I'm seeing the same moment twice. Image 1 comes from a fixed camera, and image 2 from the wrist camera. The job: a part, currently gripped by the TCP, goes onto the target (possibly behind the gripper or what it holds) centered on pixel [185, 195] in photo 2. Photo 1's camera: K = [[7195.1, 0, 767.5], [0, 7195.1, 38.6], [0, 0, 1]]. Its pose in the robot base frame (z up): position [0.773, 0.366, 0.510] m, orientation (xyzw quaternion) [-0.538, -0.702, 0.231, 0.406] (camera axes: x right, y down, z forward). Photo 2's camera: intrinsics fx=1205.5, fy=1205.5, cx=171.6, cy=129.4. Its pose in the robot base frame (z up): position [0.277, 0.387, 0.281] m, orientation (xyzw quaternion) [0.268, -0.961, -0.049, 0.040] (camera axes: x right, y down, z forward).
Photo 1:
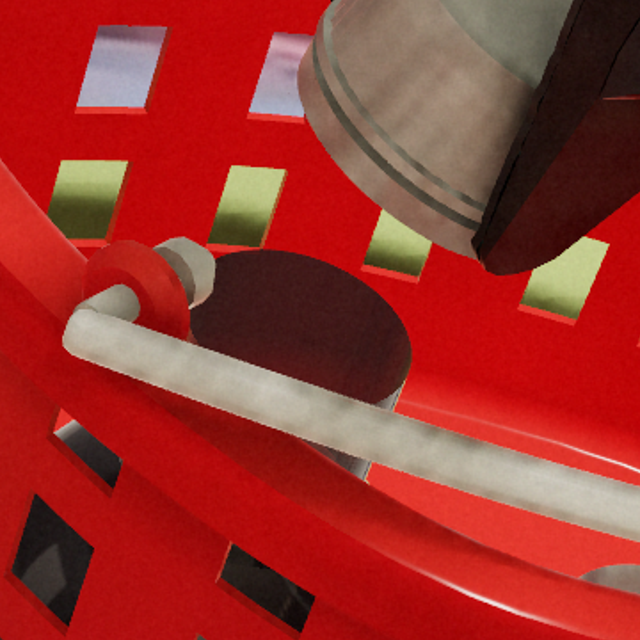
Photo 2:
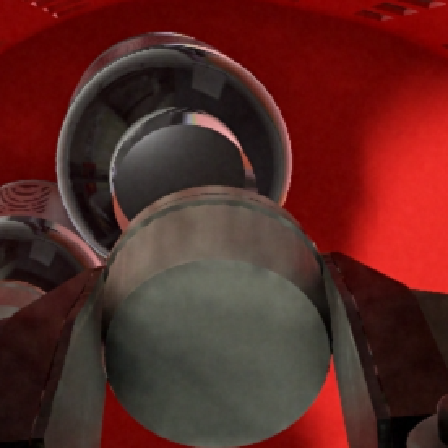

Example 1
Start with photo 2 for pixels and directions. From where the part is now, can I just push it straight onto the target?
No. Tilt the part's rear end 4° to the right and 17° toward the top of the picture, pivoting on its leading end. Move the part 0.27 cm to the left and 0.82 cm toward the top of the picture. Then push it straight on.
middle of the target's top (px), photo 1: (298, 328)
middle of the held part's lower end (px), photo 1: (425, 152)
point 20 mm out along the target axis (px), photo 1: (361, 164)
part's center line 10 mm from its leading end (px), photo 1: (487, 76)
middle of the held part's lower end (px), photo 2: (213, 278)
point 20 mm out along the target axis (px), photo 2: (194, 221)
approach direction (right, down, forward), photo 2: [-0.05, -0.12, 0.99]
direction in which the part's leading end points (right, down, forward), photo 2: [0.01, -0.40, 0.92]
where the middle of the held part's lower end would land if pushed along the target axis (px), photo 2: (203, 248)
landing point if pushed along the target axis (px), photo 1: (365, 304)

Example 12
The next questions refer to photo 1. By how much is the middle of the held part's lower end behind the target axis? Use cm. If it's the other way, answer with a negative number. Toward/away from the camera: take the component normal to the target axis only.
0.70

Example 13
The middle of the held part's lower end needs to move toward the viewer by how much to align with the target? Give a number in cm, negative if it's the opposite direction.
0.70

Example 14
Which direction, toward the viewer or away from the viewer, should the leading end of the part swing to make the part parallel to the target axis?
away

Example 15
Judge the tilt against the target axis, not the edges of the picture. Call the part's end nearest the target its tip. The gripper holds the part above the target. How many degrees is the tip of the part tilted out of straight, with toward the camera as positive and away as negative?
+7°
